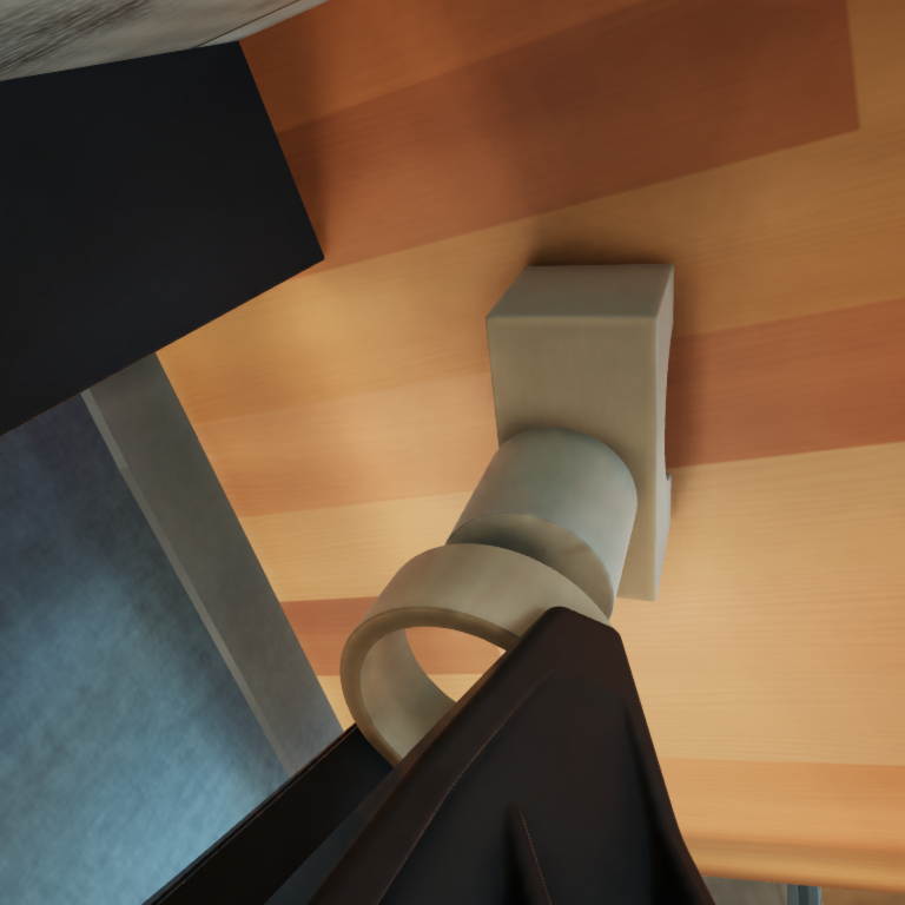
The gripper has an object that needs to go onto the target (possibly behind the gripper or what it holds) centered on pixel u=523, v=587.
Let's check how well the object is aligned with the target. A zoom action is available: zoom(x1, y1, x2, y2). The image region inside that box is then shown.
zoom(340, 360, 770, 790)
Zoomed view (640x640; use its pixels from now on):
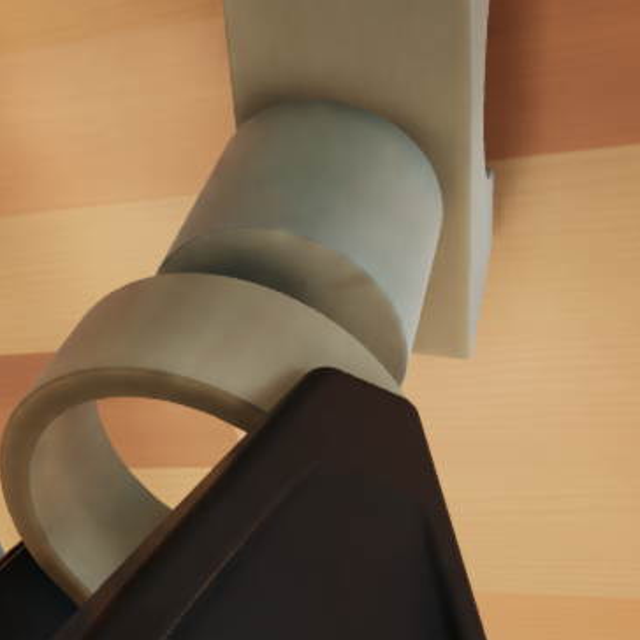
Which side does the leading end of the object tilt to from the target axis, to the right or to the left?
Right
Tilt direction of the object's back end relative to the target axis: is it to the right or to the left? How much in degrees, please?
Left, 5 deg
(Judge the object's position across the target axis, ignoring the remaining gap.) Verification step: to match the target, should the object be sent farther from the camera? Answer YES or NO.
NO
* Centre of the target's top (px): (273, 338)
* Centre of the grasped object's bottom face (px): (238, 431)
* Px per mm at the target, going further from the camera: 7.0
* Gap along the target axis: 8.9 mm
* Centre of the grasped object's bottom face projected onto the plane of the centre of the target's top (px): (259, 375)
